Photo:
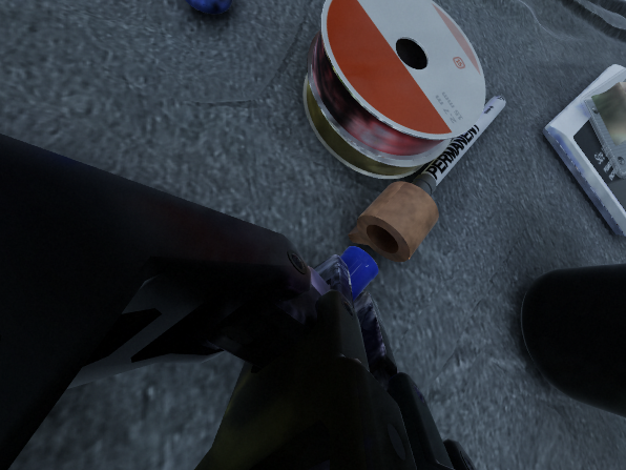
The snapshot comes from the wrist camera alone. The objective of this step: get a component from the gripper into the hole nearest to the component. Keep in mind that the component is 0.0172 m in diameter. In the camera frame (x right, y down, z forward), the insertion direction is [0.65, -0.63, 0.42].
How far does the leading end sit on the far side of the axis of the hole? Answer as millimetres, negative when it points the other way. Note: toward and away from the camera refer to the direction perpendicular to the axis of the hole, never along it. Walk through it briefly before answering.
Leading end at x=363, y=259, hole at x=381, y=239
Gap along the axis ≈ 14.5 mm
Pushed straight in, it lands at x=382, y=237
Its miss has a component of 1.7 px closer to the camera
Scale that way ≈ 1.02 px/mm
Offset = 1.7 / 1.02 = 1.7 mm
Final answer: -1.7
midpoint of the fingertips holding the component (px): x=334, y=293
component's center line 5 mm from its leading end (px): x=356, y=267
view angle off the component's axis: 67 degrees
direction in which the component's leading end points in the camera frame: [0.66, -0.62, 0.42]
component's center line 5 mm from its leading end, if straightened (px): x=356, y=267
